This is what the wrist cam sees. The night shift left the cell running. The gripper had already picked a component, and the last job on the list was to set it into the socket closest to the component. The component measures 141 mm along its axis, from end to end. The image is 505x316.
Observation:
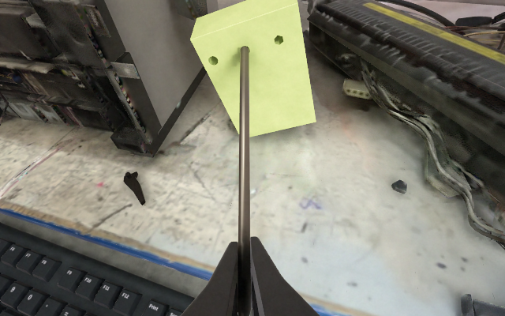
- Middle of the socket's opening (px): (244, 50)
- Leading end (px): (244, 49)
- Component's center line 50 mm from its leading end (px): (244, 121)
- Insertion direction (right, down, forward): [-0.01, -0.78, 0.63]
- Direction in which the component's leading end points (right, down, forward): [-0.01, -0.94, 0.35]
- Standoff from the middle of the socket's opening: 2.1 mm
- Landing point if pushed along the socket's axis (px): (244, 48)
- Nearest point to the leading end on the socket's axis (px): (244, 52)
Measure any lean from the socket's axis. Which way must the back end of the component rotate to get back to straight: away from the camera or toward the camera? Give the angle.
Toward the camera, 18°
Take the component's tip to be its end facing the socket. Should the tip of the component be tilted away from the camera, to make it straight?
Yes
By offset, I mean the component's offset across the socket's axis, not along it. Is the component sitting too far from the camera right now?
No
